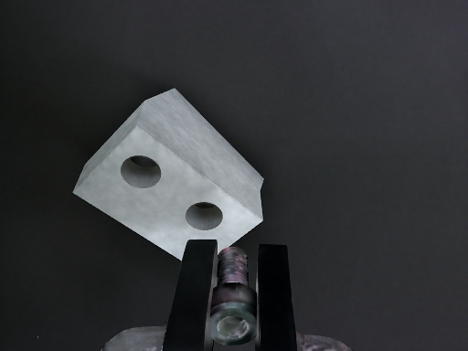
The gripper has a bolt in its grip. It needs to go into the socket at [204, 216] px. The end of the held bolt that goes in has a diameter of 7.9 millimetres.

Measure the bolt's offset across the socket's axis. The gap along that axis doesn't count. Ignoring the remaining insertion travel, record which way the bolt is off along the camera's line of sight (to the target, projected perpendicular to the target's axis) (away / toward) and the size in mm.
Toward, 4.5 mm

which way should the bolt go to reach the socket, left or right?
left

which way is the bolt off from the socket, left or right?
right

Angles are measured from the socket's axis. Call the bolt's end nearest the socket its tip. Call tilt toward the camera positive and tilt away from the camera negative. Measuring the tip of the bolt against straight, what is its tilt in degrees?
-8°

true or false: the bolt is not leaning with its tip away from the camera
false

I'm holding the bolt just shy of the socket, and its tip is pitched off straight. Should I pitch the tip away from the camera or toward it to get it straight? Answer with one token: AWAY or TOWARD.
TOWARD
